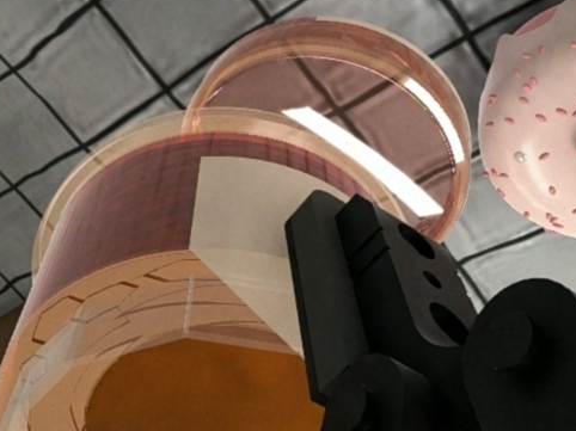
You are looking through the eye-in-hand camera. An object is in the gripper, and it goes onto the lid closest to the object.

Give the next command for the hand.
Tilt the object's rear end 11 degrees to the left and 9 degrees away from the viewer, pivoting on its leading end. Shift the object 13 mm to the right and 8 mm toward the viewer. Then guide it straight on.
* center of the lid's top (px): (316, 177)
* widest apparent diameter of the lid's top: 292 px
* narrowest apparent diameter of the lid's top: 236 px
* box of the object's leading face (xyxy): [43, 103, 410, 406]
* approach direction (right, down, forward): [0.27, -0.52, 0.81]
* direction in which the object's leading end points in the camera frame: [0.04, -0.45, 0.89]
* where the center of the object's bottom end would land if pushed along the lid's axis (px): (259, 184)
